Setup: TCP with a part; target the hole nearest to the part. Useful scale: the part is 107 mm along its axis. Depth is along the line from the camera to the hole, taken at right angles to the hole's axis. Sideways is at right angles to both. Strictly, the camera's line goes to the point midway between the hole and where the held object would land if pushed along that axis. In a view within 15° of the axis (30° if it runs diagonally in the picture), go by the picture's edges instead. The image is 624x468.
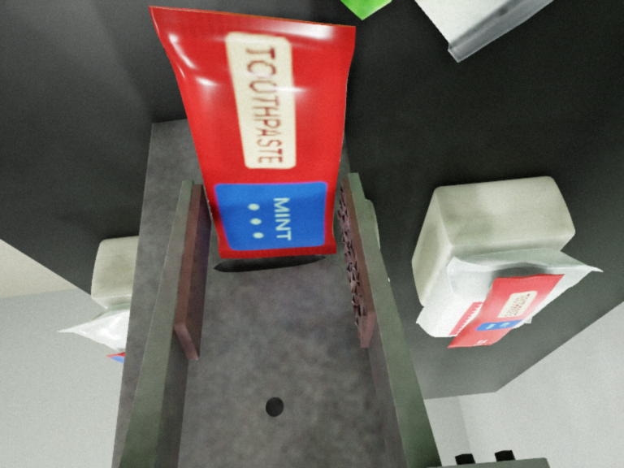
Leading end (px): [279, 255]
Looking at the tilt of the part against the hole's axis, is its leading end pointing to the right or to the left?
Left
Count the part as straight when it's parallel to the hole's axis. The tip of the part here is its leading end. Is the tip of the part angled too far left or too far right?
Too far left
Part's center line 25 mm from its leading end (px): [275, 221]
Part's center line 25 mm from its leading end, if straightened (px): [267, 226]
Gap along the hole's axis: 6 mm
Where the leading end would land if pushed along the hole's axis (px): [281, 261]
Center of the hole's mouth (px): [269, 262]
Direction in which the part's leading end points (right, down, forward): [-0.01, 0.55, 0.84]
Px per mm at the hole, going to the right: 2.4
